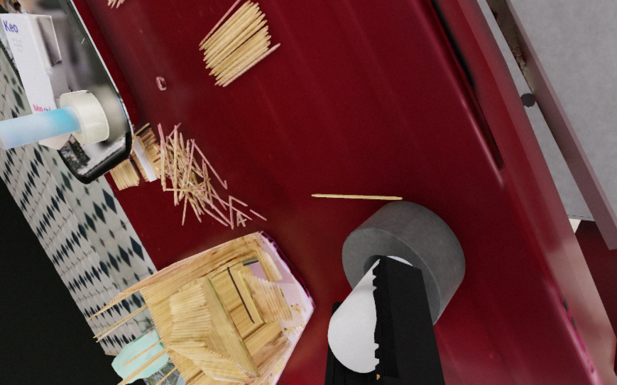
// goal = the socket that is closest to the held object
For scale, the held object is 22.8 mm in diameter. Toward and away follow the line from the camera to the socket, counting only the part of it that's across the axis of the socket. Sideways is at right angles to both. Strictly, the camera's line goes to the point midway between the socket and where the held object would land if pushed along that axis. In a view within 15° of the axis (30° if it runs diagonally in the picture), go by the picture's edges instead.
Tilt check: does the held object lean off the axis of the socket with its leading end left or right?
left
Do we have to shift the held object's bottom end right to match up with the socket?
no
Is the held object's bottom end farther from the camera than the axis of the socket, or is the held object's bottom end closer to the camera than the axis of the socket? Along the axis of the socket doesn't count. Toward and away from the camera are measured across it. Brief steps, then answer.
Leading end at (396, 283), socket at (387, 281)
Gap along the axis ≈ 9.4 mm
Pushed straight in, it lands at (409, 268)
Its miss has a component of 24.7 px closer to the camera
Scale that way ≈ 1.52 px/mm
Offset = 24.7 / 1.52 = 16.2 mm
So: closer
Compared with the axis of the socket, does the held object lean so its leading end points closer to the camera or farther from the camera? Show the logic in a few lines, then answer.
Leading end at (396, 283)
30 mm back along its center line: (357, 340)
If it were straight, that would be at (344, 344)
The difference has a component of 10.1 px closer to the camera
At about 1.63 px/mm, that's 10.1 / 1.63 = 6.2 mm
Its back end leans asin(6.2 / 30) = 12° that way, so its leading end points farther from the camera
So: farther
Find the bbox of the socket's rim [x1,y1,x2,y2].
[363, 254, 412, 307]
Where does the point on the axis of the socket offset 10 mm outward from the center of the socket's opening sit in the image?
(373, 297)
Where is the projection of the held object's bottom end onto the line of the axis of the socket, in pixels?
(374, 296)
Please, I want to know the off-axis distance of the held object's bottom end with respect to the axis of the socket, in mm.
16.5
